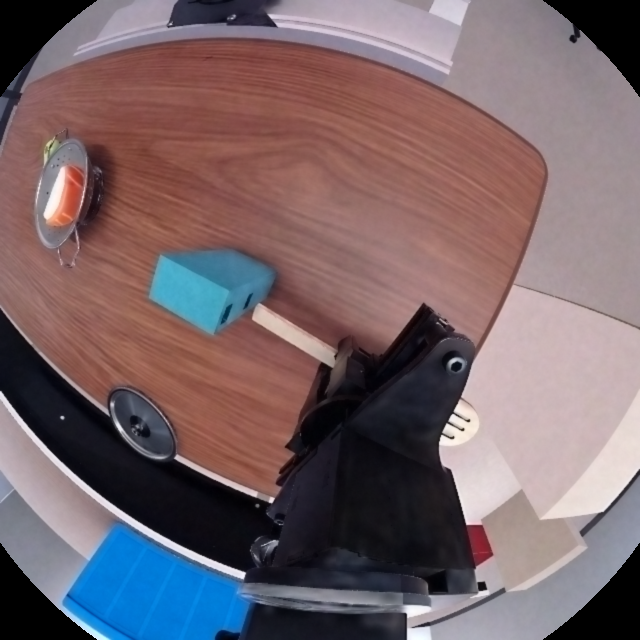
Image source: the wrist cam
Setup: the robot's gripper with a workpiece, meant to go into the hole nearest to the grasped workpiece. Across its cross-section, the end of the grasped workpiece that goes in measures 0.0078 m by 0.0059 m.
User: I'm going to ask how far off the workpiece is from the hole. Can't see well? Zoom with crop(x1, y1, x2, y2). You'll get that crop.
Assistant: crop(220, 270, 330, 380)
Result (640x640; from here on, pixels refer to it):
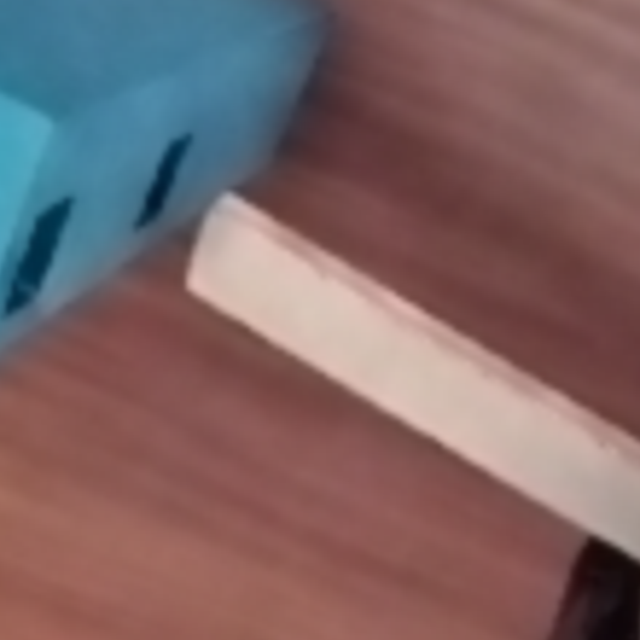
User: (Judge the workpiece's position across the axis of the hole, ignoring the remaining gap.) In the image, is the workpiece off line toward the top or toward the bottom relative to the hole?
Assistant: Toward the bottom
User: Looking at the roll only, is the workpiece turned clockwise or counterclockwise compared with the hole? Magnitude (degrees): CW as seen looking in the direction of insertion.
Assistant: Hard to tell from this view: somewhere between 13 degrees clockwise and 17 degrees counterclockwise. A closer look or another angle would help.
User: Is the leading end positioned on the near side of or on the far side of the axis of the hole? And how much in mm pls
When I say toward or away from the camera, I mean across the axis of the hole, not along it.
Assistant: Unclear from this view: somewhere between 11 mm to the near side and 1 mm to the near side. A closer look or another angle would help.
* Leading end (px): [199, 233]
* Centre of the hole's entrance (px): [163, 181]
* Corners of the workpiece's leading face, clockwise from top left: [208, 203], [229, 190], [191, 262], [169, 278]
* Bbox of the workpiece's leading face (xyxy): [169, 190, 229, 278]
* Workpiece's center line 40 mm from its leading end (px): [609, 479]
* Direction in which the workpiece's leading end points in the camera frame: [-0.86, -0.51, -0.05]
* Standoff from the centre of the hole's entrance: 6 mm
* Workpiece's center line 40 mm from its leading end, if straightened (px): [627, 448]
